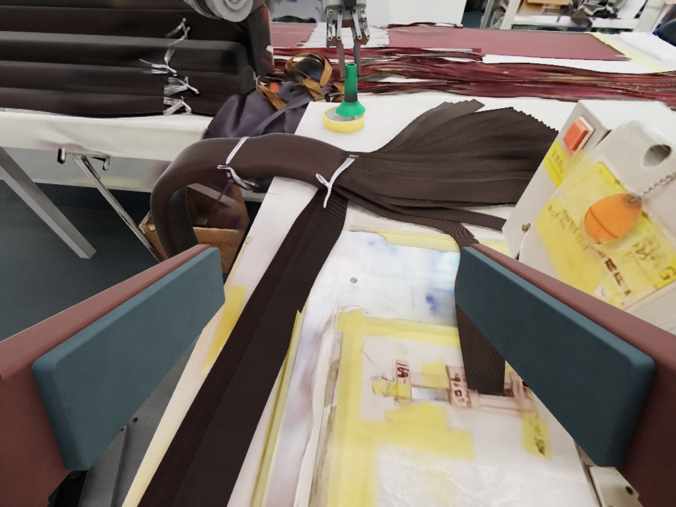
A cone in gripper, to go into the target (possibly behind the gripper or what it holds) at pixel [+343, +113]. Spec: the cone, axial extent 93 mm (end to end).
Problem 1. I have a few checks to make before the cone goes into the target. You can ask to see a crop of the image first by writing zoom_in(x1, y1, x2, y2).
zoom_in(310, 40, 410, 140)
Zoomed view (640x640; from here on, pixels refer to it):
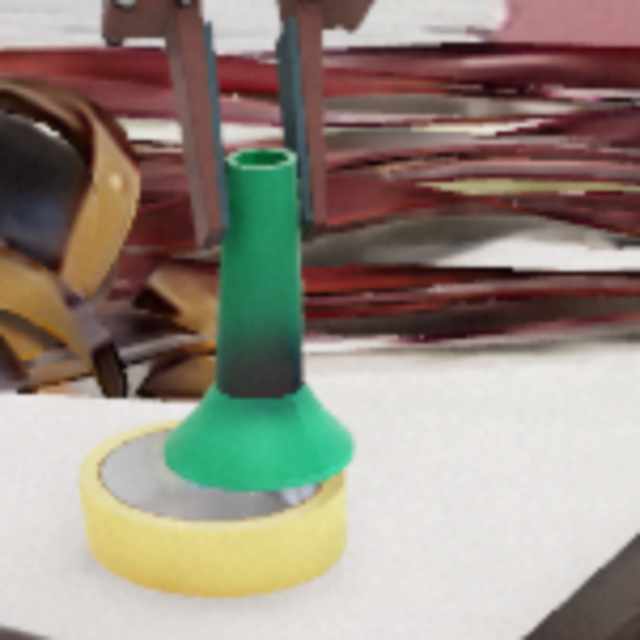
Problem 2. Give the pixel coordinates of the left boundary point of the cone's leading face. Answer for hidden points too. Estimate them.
(162, 453)
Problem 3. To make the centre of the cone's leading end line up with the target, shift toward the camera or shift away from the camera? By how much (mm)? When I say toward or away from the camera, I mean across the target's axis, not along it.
Hard to tell from this view: somewhere between 10 mm toward and 5 mm away. I'd look again from closer, or from another side.
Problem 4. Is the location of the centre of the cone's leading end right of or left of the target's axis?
Right
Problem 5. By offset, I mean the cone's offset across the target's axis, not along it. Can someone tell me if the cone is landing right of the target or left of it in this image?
It's landing right of it.
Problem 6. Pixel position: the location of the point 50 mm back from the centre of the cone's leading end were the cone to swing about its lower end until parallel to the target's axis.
(263, 302)
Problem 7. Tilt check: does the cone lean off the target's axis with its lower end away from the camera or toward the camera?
Toward
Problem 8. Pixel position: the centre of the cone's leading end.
(258, 451)
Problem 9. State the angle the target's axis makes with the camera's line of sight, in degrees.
66.1°
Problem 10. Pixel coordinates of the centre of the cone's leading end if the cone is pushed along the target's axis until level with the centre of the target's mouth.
(258, 464)
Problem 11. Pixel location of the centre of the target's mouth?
(212, 472)
